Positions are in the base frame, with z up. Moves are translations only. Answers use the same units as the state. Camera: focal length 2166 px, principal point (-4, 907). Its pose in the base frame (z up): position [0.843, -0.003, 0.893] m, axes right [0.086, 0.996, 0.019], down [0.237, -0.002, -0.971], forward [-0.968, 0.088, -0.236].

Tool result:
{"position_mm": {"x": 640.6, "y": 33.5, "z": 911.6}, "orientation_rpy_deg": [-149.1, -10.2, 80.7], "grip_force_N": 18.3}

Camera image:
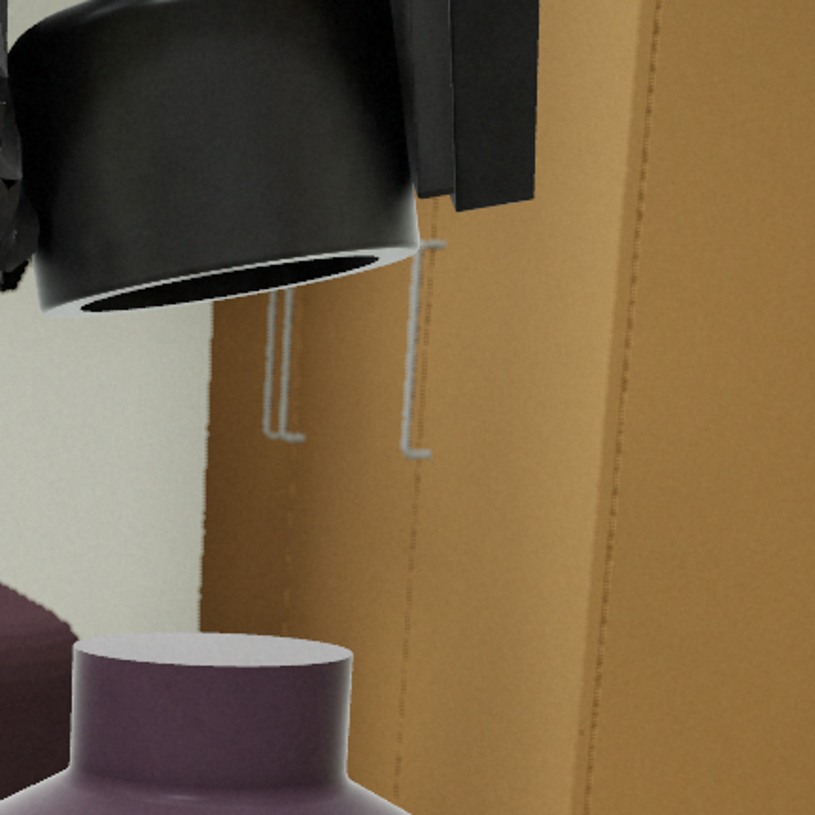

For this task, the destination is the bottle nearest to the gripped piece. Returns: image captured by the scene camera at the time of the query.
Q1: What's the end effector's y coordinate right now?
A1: 33.5 mm
